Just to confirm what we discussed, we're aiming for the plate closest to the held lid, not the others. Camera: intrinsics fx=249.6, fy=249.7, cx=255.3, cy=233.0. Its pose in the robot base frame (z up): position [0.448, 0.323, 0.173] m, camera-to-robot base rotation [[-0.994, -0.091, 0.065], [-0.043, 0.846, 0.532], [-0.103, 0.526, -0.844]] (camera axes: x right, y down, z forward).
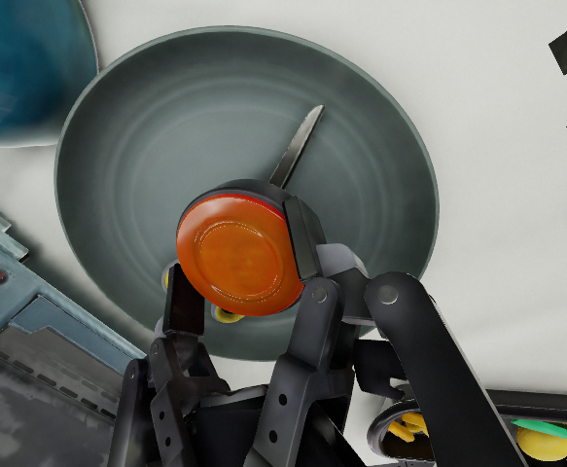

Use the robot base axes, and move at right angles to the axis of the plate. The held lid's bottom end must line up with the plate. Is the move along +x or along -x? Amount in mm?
+x, 12.3 mm
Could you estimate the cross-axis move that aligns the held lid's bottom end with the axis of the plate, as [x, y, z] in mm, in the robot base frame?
[12.3, 26.0, 0.0]
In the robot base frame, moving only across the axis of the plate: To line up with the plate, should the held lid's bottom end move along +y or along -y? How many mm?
+y, 26.0 mm
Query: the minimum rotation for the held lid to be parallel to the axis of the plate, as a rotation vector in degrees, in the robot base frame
[-7, -12, 0]
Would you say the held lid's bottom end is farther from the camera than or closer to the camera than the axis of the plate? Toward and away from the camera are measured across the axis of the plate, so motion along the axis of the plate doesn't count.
closer
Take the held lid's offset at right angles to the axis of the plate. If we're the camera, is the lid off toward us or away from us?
toward us
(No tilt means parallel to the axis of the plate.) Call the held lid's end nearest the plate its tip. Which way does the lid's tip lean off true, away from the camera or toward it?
Away
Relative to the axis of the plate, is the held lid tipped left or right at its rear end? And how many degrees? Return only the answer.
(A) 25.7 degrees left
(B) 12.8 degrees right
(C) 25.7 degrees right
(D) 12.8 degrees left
D
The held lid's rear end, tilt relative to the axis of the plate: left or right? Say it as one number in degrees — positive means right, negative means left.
-12.8
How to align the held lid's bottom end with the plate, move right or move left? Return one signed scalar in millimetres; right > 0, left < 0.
-7.4
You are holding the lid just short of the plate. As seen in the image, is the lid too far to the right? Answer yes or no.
Yes
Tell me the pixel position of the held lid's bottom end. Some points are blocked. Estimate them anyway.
(251, 242)
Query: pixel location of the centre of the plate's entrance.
(236, 256)
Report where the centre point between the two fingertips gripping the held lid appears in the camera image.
(234, 229)
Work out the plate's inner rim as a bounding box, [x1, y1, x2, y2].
[57, 33, 433, 360]
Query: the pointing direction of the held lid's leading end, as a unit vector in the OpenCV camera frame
[0.30, -0.40, 0.87]
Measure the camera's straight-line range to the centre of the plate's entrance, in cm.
17.5 cm
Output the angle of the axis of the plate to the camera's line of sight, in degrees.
38.5 degrees
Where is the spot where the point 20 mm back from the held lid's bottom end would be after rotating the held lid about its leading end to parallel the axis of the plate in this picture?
(247, 264)
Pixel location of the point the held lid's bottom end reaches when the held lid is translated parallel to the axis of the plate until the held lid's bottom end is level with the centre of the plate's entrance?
(255, 225)
